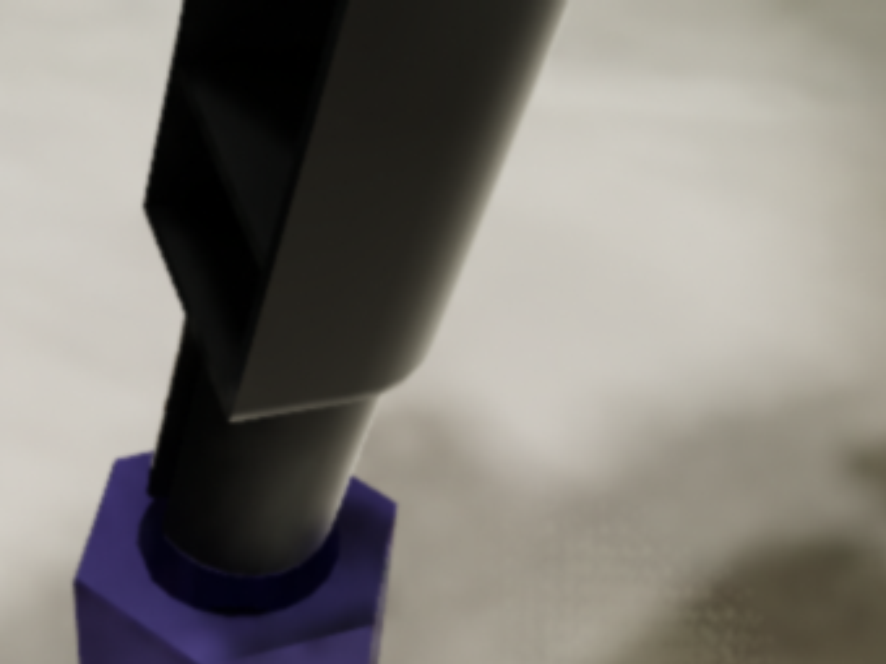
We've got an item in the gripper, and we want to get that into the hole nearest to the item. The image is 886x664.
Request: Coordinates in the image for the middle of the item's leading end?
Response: (238, 504)
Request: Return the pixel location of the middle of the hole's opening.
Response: (238, 539)
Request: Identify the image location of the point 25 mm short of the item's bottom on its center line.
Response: (283, 357)
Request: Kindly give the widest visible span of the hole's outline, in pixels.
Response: 202
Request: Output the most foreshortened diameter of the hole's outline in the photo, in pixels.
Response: 149
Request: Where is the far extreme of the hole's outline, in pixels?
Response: (240, 466)
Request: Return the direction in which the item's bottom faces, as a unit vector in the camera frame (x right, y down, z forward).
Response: [-0.18, 0.56, 0.81]
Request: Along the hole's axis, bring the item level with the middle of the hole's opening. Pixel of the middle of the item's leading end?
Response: (237, 534)
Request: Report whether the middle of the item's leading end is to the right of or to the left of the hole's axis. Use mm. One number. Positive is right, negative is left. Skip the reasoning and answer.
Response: 0
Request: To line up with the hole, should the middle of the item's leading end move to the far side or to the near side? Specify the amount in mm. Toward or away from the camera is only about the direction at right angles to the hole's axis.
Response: 1 mm to the near side
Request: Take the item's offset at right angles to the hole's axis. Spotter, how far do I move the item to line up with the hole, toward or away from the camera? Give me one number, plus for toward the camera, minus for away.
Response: +1 mm
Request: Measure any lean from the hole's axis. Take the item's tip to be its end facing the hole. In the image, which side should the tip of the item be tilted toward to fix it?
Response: Right
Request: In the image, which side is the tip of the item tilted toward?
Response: Left
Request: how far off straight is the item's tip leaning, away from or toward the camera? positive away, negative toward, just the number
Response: +5°
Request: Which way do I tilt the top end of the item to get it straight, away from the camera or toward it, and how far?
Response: Away from the camera, 5 degrees
